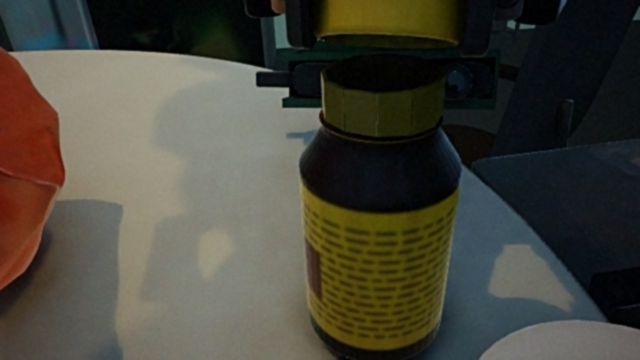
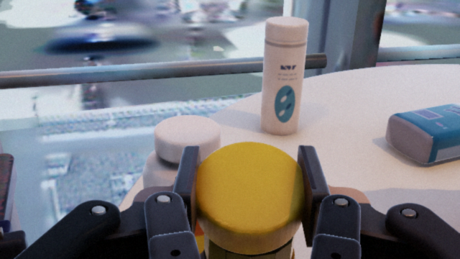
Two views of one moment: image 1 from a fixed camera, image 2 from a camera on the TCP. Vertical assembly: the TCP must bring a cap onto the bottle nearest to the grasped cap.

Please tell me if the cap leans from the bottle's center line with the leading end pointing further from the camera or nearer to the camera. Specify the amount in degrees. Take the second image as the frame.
19.9° further

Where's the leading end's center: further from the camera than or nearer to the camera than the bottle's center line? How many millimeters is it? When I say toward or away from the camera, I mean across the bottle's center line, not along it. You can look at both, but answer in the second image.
0.3 mm further

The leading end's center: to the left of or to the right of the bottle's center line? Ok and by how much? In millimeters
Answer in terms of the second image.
0.7 mm left

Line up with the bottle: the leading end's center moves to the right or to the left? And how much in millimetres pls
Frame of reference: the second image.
0.7 mm right

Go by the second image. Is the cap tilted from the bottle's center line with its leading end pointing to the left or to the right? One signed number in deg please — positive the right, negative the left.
0.0
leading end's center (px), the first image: (385, 42)
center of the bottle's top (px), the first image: (382, 71)
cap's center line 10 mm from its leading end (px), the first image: (388, 5)
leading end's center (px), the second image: (249, 207)
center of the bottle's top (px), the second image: (249, 225)
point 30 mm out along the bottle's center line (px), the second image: (253, 159)
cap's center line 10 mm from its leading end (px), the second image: (249, 192)
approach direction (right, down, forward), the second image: [-0.02, 0.90, 0.44]
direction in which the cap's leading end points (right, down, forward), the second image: [0.00, 0.69, 0.72]
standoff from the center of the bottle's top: 8.3 mm
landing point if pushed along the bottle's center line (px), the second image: (248, 224)
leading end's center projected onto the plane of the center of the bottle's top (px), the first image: (384, 71)

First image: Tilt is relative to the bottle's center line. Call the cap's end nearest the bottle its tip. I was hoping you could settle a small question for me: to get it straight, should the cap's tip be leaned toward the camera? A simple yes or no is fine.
No
